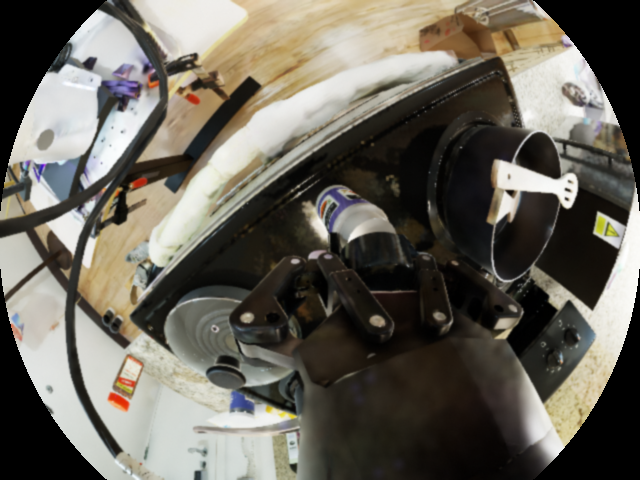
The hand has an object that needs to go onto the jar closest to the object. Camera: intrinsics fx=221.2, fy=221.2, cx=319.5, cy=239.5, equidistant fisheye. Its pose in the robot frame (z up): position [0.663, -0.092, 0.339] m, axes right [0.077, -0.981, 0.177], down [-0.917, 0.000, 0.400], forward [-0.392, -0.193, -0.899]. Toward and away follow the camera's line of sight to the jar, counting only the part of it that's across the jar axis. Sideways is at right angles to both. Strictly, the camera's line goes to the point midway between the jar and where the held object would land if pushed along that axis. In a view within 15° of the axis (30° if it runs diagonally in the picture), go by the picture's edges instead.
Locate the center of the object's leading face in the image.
[374, 255]
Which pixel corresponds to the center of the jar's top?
[372, 244]
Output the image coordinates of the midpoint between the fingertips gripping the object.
[365, 243]
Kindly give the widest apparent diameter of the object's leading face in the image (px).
70 px
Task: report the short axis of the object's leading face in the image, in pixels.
41 px
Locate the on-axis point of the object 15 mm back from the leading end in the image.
[377, 275]
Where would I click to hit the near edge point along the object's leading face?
[354, 238]
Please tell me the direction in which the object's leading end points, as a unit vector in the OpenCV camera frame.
[0.01, -0.76, 0.65]
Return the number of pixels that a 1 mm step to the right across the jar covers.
1.4
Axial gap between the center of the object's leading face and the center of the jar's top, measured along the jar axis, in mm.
15.5 mm
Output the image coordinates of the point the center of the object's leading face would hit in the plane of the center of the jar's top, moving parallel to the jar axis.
[366, 245]
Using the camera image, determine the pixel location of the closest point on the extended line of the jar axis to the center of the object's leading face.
[381, 254]
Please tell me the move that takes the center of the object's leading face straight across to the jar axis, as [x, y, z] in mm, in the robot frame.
[0.3, -5.1, 0.0]
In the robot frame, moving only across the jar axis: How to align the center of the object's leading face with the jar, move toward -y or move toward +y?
-y
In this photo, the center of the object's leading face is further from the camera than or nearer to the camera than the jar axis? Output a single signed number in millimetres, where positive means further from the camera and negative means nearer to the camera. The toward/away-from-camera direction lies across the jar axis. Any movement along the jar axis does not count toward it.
-3.5
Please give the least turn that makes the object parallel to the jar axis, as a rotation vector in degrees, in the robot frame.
[8, 27, 0]
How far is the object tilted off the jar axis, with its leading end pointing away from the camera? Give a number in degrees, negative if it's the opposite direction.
-13
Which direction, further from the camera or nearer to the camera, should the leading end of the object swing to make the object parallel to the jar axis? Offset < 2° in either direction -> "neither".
further
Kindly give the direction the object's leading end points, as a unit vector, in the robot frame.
[0.45, -0.14, -0.88]
